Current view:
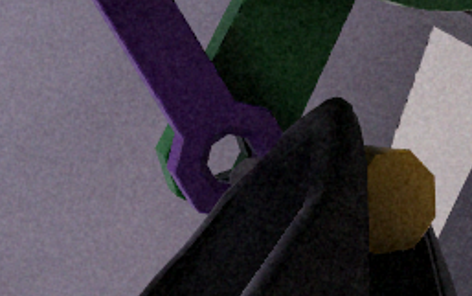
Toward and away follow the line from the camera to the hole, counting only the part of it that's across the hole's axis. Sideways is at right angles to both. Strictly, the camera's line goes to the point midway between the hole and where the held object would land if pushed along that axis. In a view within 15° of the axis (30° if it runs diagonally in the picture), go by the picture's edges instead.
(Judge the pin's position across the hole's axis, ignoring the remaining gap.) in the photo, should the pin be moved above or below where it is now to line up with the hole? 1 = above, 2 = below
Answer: 1
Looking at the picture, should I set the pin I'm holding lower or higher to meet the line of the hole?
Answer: higher
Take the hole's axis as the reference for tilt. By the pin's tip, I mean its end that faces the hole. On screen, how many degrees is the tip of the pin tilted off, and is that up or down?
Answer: 10°, down
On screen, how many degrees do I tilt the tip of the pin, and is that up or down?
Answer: 10°, up
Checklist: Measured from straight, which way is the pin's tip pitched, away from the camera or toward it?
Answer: The tip is pitched 10° toward the camera.
